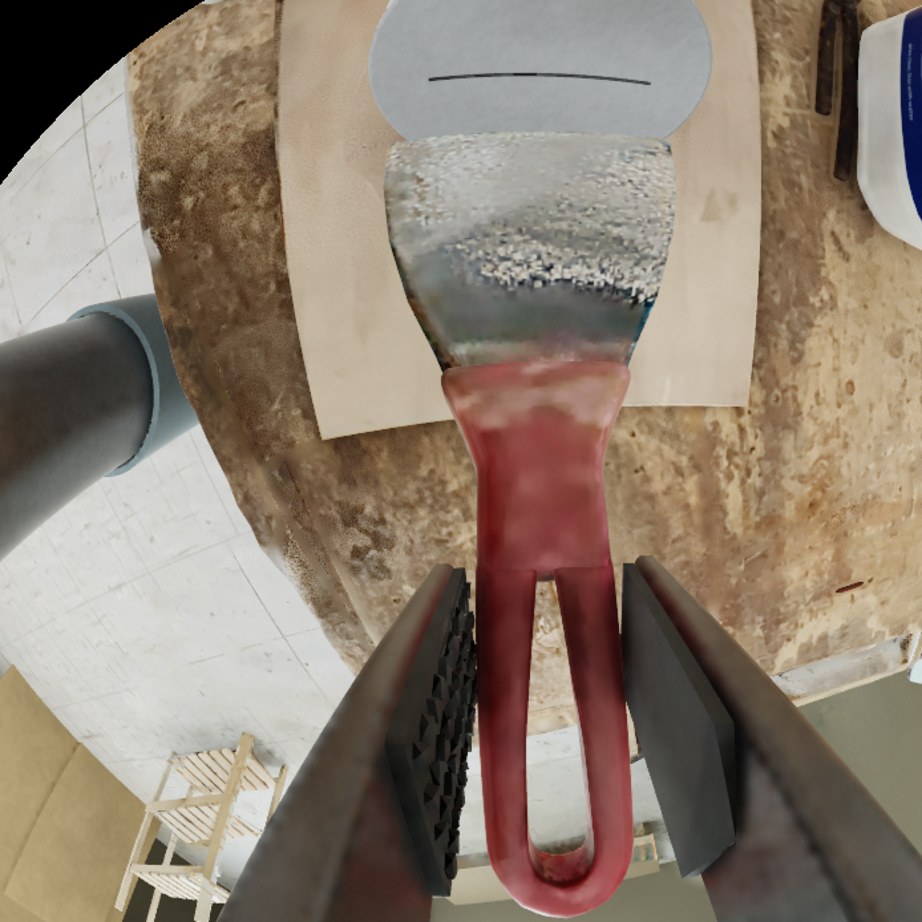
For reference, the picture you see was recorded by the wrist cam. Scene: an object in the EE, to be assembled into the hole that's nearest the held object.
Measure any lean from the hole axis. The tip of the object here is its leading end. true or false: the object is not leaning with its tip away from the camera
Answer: false
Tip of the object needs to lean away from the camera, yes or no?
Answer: No
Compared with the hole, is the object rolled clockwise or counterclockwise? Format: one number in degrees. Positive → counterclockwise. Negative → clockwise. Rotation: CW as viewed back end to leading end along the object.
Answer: 1
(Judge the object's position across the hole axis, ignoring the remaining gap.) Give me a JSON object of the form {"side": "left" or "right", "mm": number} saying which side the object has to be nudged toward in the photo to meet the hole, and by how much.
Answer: {"side": "right", "mm": 4.1}
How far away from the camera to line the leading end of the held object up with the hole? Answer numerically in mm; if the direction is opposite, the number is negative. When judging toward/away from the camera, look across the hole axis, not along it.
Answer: 14.0
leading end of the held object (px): (529, 132)
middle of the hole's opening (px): (540, 74)
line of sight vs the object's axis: 34°
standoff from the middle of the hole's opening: 58.9 mm
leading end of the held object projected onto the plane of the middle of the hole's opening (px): (528, 47)
